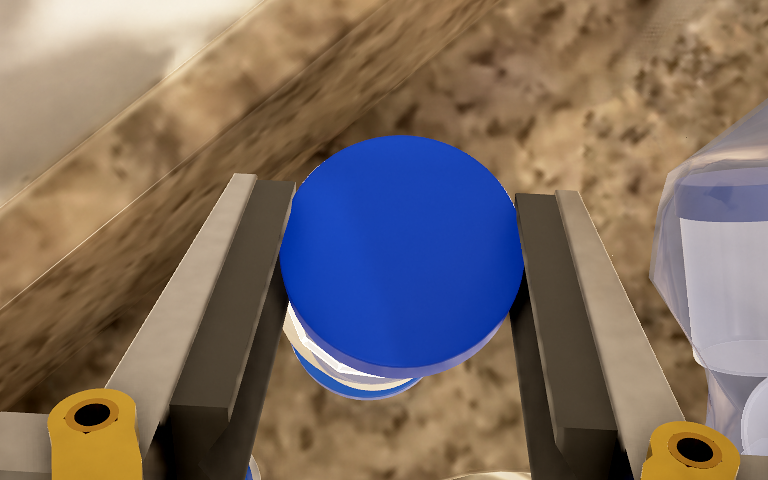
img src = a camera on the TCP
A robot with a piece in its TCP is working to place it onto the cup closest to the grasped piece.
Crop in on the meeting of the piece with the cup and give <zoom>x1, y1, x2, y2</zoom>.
<zoom>160, 20, 620, 480</zoom>
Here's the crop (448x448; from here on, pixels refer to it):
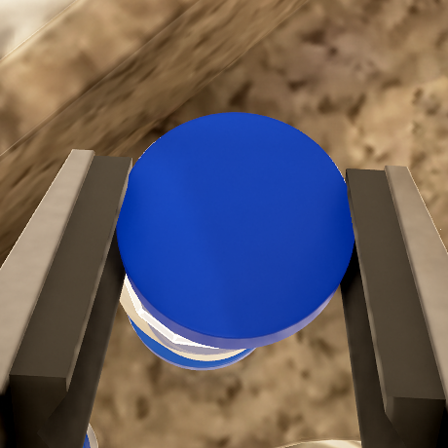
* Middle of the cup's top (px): (207, 259)
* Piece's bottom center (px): (234, 236)
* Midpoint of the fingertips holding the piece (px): (236, 203)
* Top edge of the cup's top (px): (207, 176)
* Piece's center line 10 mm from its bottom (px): (235, 220)
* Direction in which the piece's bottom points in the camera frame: [-0.01, 0.32, 0.95]
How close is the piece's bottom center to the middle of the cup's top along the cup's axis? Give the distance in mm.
Can't tell exactly from nearly end-on: probably 15 to 36 mm. A side view would help.
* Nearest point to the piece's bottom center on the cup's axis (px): (207, 235)
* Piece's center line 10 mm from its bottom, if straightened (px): (236, 225)
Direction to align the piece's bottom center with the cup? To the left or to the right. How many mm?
Left, 5.4 mm
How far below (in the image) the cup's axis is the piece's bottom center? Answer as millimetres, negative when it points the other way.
0.1
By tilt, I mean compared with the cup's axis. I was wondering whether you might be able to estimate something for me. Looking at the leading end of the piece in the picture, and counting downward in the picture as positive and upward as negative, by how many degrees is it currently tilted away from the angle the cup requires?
+6°
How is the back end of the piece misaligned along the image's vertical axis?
Tilted up
